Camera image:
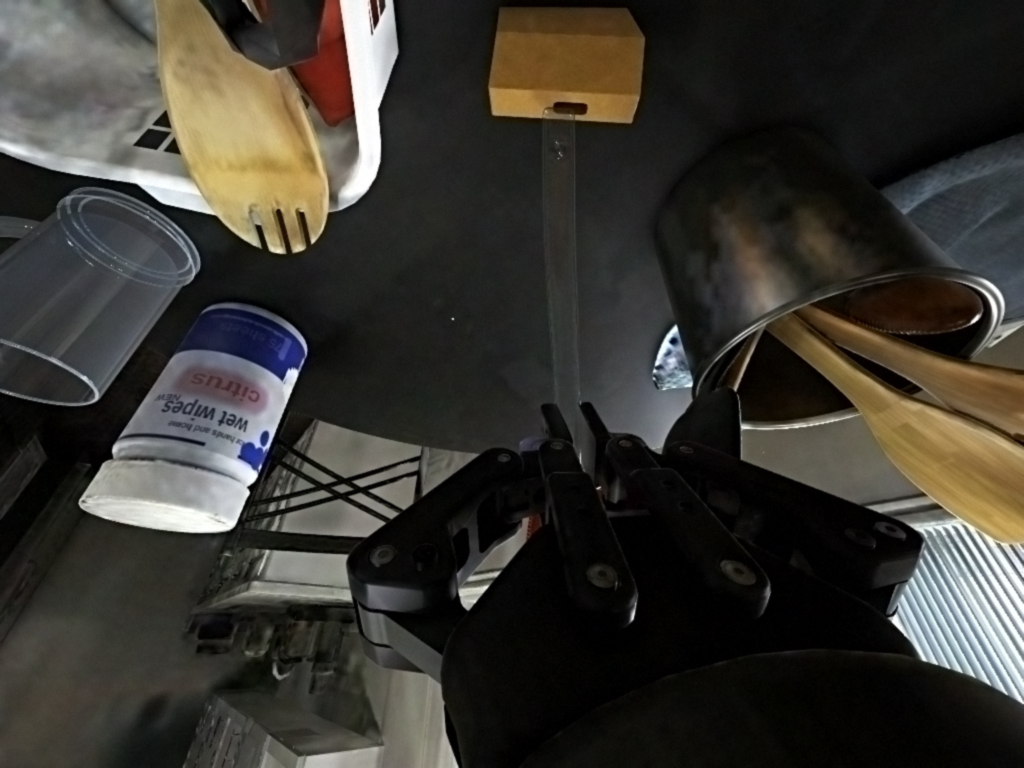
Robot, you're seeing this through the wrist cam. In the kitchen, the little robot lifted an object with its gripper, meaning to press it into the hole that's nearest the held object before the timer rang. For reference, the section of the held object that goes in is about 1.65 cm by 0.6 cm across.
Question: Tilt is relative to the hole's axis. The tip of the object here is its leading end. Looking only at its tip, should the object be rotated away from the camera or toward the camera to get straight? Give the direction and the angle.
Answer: Away from the camera, 3°

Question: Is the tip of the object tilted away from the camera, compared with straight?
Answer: No

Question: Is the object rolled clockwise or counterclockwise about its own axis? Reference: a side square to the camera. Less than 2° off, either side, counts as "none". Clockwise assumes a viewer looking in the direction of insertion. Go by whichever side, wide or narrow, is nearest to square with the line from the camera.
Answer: clockwise

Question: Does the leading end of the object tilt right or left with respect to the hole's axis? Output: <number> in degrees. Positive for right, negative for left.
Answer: -7

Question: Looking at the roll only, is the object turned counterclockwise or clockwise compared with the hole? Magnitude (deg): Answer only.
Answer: clockwise, 7°

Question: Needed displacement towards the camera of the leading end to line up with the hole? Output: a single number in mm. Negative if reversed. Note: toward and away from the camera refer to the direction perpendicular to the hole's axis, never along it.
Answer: 0.2
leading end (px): (558, 110)
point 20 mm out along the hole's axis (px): (566, 144)
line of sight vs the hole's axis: 45°
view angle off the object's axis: 48°
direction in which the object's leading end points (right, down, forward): [-0.01, -0.99, 0.10]
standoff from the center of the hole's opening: 1.5 mm
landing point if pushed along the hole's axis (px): (559, 108)
